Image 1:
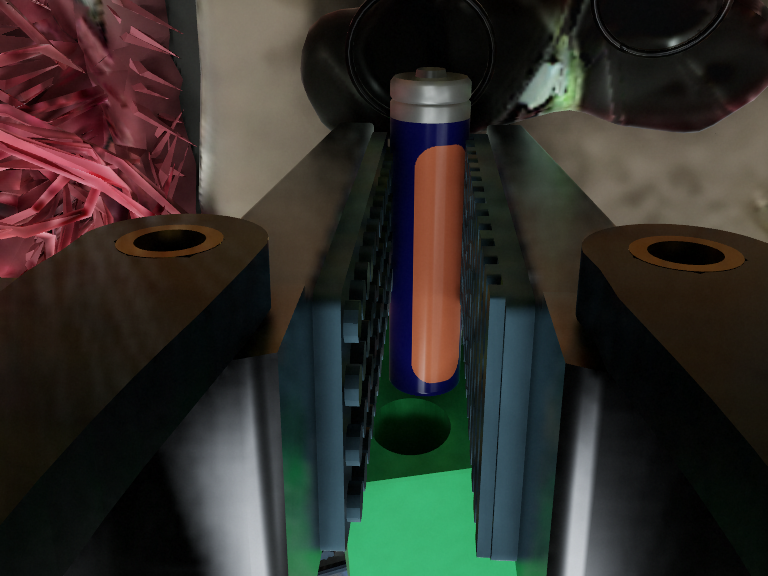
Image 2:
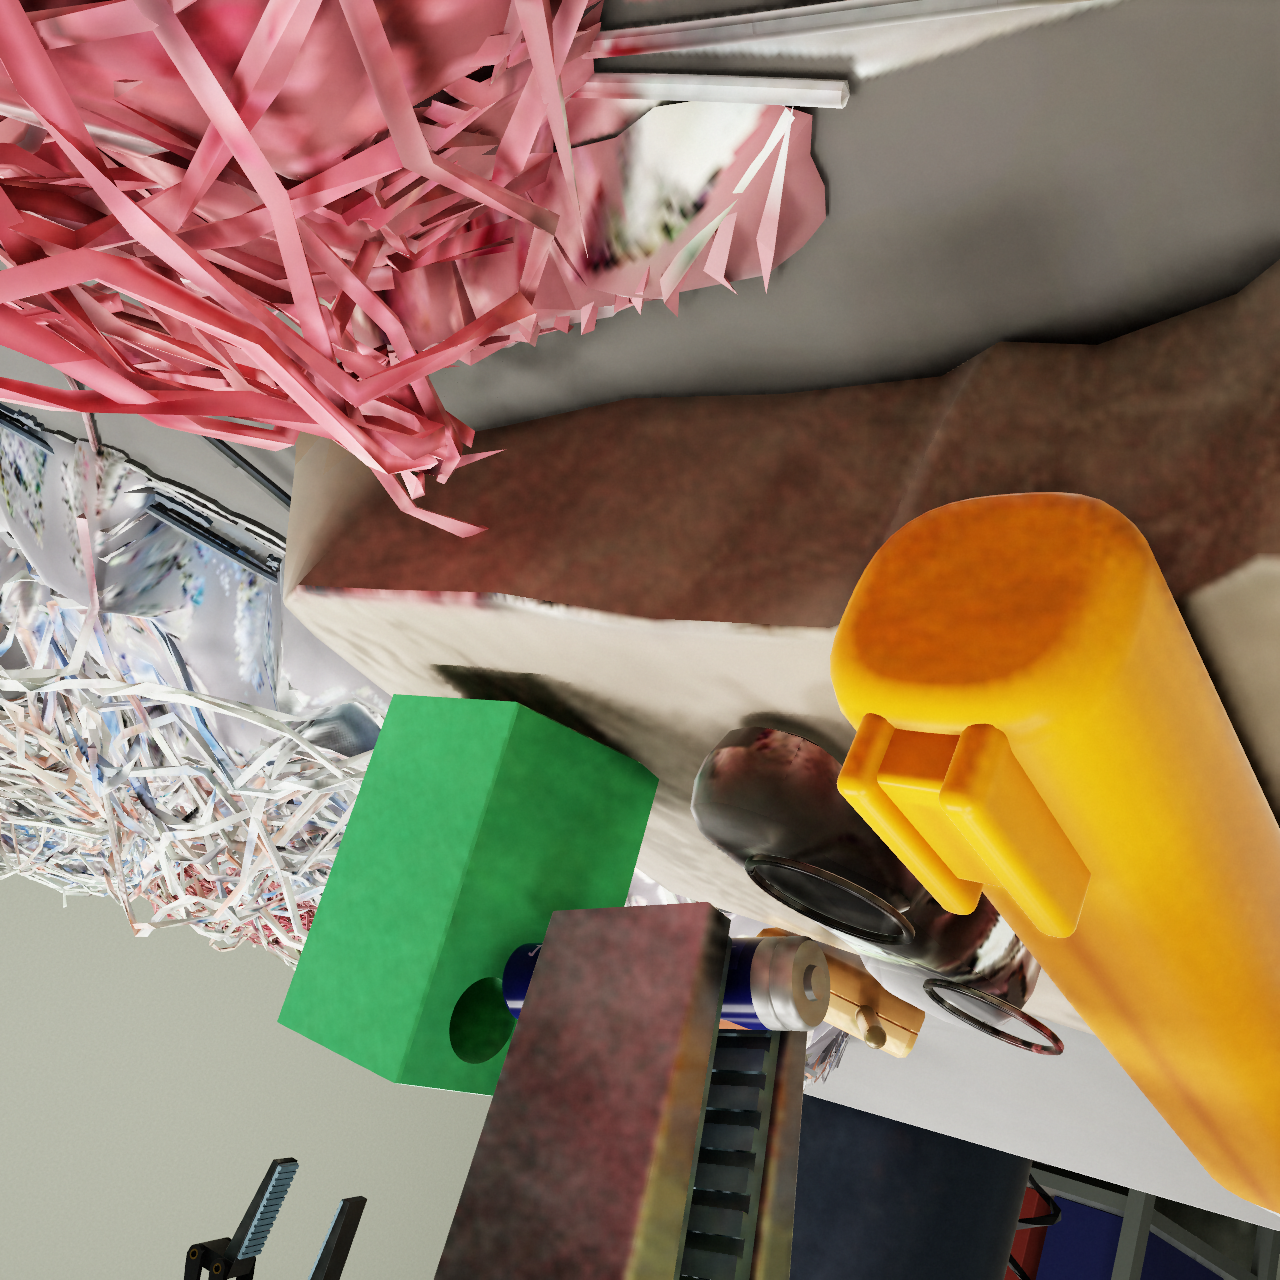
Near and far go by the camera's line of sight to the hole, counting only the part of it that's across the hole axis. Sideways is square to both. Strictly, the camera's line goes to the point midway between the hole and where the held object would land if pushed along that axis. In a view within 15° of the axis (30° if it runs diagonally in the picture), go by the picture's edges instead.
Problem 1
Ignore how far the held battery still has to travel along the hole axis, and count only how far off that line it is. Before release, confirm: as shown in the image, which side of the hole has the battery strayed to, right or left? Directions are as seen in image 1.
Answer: Right
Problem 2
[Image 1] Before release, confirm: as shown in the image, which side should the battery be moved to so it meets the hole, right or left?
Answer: Left
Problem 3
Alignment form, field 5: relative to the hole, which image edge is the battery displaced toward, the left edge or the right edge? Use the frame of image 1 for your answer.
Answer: Right edge
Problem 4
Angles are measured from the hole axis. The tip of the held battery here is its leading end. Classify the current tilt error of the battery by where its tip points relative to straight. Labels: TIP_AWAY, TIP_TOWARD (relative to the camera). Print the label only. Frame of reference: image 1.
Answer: TIP_TOWARD
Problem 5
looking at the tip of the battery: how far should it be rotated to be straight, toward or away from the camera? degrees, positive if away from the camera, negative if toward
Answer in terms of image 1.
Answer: +14°
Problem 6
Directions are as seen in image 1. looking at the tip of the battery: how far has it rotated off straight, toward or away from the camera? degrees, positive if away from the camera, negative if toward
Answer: -14°
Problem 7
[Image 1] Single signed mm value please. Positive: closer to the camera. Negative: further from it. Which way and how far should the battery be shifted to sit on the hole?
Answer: 6.5
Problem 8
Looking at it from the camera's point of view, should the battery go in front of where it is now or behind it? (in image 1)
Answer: front
